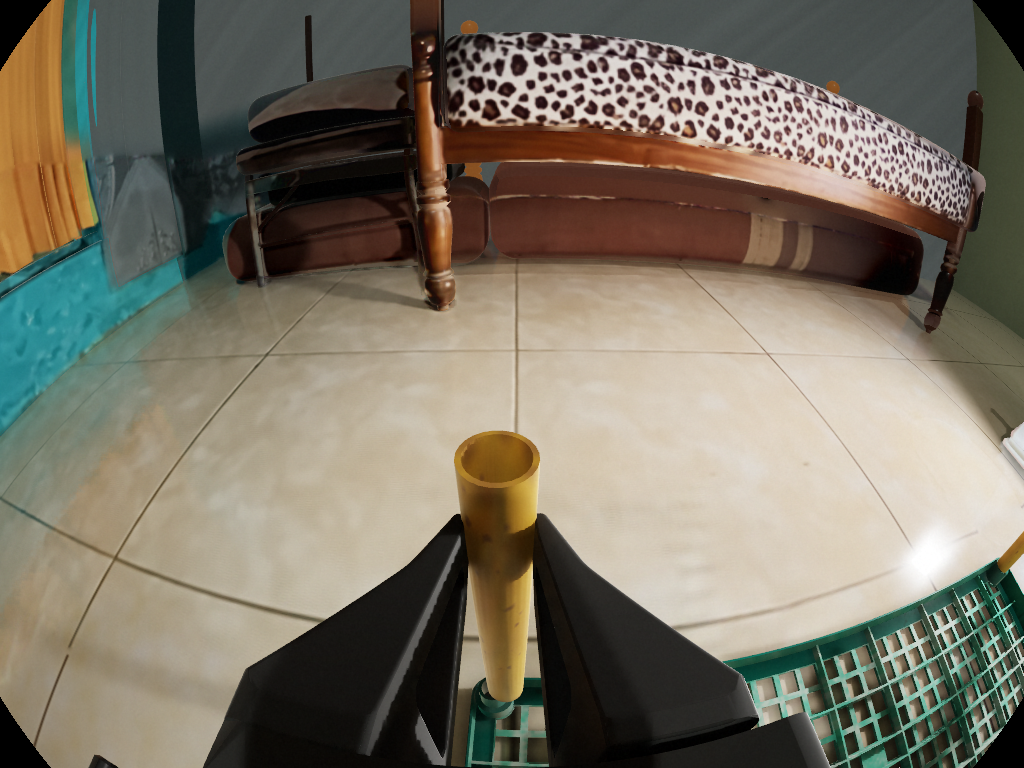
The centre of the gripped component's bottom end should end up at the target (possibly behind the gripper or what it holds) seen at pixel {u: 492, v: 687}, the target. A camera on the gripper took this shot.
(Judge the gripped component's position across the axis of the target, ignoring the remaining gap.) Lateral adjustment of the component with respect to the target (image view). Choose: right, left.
Left
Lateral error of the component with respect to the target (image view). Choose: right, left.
Right
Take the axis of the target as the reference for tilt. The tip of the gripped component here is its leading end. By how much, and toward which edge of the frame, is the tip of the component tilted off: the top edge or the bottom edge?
1.8° toward the bottom edge
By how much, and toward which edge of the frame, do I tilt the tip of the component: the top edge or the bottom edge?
1.8° toward the top edge
